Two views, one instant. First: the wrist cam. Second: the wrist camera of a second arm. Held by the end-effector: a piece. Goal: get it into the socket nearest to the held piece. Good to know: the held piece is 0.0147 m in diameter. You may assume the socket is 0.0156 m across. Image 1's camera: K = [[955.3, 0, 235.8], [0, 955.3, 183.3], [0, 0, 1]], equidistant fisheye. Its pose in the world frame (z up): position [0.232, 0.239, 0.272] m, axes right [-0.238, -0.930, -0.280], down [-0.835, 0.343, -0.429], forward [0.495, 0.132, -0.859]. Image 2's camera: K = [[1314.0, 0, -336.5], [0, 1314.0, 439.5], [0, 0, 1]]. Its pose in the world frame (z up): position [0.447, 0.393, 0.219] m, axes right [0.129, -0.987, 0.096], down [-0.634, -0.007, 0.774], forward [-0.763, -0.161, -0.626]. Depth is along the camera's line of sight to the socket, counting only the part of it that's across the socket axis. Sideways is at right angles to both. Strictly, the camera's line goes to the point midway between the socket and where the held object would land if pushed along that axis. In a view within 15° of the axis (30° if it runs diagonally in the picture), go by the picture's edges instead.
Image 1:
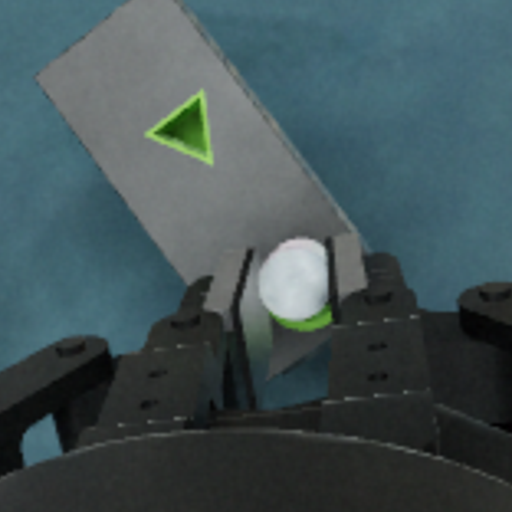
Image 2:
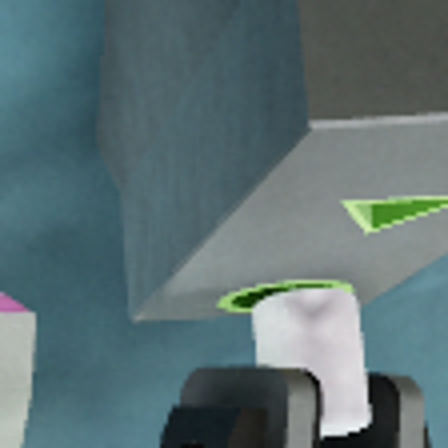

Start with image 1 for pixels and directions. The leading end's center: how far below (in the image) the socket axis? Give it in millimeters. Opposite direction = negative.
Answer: -4
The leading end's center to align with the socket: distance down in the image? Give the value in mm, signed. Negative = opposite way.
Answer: 4
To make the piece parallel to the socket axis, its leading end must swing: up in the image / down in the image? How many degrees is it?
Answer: Up, 1 degree
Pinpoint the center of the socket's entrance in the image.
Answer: (304, 286)
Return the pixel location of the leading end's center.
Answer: (301, 271)
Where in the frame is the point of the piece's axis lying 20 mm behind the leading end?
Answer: (294, 283)
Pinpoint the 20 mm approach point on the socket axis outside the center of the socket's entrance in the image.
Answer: (299, 303)
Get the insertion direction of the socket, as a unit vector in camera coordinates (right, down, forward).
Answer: [0.12, -0.05, 0.99]
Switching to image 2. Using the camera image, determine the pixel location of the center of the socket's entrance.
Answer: (284, 297)
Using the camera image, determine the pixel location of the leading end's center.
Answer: (303, 299)
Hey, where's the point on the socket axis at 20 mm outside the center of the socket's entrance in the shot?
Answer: (295, 419)
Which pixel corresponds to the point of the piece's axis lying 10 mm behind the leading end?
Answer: (309, 360)
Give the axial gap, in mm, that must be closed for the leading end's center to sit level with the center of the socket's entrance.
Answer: 1 mm
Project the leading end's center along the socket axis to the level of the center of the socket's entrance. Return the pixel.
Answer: (302, 291)
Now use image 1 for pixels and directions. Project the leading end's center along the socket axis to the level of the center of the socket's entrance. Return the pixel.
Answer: (301, 270)
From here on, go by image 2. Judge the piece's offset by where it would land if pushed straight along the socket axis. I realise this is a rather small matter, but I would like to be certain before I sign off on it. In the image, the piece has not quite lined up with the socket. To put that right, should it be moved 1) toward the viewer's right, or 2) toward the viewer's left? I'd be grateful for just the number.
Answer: 2
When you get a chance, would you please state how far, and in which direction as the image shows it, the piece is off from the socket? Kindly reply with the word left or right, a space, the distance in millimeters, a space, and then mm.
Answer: right 3 mm
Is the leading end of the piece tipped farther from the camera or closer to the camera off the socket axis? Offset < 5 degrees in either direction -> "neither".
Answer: neither
